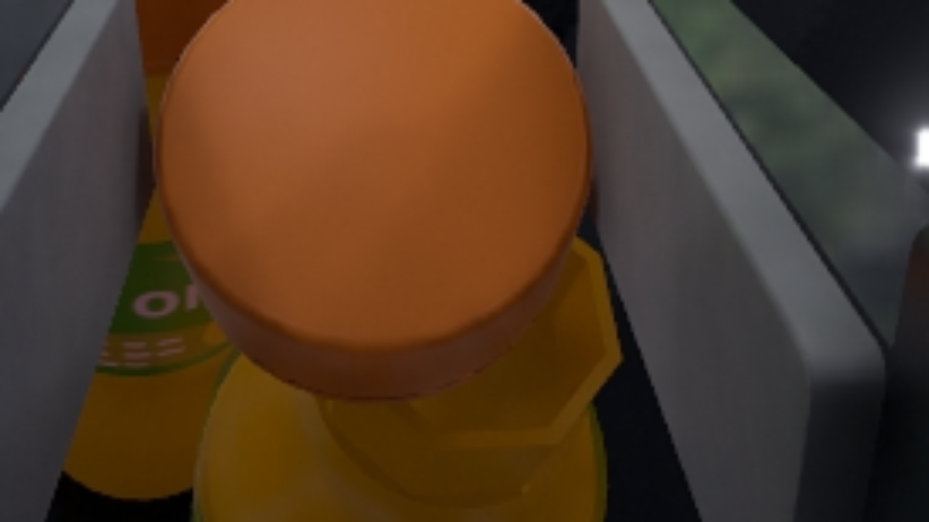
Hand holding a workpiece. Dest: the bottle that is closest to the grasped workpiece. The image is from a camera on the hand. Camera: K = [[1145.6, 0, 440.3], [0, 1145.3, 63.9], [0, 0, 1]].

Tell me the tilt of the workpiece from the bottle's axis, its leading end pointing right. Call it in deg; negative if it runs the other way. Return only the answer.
5
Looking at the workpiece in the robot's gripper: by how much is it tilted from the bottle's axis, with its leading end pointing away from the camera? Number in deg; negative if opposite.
13
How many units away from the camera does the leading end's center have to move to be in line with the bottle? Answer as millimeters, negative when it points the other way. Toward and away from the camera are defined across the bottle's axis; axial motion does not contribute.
-0.7
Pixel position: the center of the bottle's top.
(479,307)
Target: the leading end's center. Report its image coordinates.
(377,211)
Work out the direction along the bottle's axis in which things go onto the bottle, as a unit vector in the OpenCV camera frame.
[-0.19, 0.60, 0.78]
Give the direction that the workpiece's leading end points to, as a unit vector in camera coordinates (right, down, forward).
[-0.04, 0.45, 0.89]
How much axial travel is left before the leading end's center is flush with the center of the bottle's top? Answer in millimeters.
7.7 mm
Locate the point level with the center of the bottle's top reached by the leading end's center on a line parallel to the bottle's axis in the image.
(365,254)
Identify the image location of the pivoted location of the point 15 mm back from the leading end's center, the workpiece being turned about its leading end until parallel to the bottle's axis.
(406,113)
